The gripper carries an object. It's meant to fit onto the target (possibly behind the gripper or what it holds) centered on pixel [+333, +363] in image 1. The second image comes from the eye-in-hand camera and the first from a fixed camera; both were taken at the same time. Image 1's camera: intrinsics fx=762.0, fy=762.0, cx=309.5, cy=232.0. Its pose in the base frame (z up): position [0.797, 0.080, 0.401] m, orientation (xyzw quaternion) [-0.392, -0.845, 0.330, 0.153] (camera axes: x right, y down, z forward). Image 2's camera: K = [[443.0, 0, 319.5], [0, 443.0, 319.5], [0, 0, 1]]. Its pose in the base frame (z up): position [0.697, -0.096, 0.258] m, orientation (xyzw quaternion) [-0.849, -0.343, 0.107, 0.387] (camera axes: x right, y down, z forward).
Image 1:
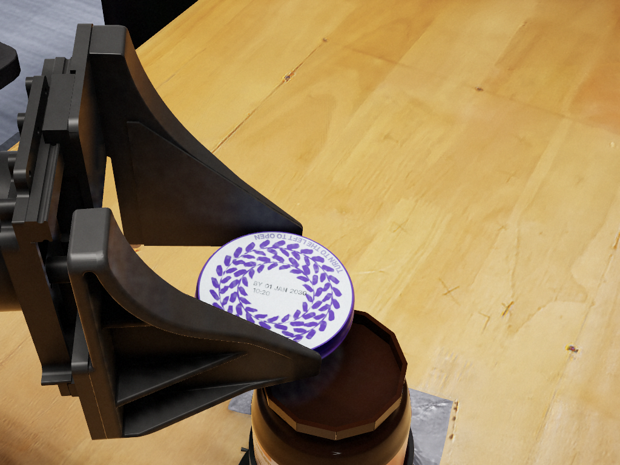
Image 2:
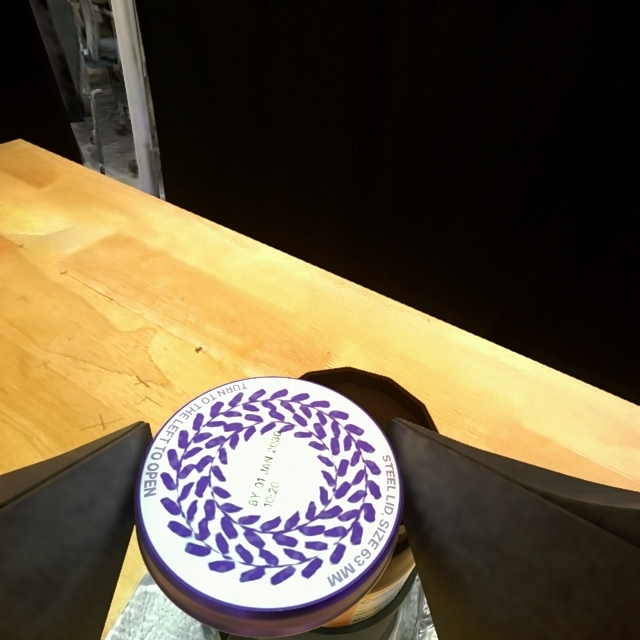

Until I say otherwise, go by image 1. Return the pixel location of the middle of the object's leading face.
(274, 302)
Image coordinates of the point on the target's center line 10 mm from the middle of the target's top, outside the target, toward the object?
(334, 350)
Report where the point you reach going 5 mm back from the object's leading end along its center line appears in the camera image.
(275, 295)
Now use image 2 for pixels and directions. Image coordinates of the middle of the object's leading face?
(272, 488)
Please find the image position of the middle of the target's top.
(351, 437)
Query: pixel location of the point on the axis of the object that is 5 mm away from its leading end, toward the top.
(273, 477)
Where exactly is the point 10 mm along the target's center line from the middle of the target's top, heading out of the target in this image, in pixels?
(355, 419)
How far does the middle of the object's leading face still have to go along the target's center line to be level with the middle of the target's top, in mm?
12 mm
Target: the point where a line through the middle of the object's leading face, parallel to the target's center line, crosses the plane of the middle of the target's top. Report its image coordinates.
(272, 507)
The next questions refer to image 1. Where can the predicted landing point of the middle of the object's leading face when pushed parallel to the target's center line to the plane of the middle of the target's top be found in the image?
(275, 319)
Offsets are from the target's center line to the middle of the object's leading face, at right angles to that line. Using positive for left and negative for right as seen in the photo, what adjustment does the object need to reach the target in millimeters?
-24 mm
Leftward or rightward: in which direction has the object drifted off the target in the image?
Leftward
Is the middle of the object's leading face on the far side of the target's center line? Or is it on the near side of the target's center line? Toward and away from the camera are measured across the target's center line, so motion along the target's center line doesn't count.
far side
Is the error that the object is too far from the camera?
Yes
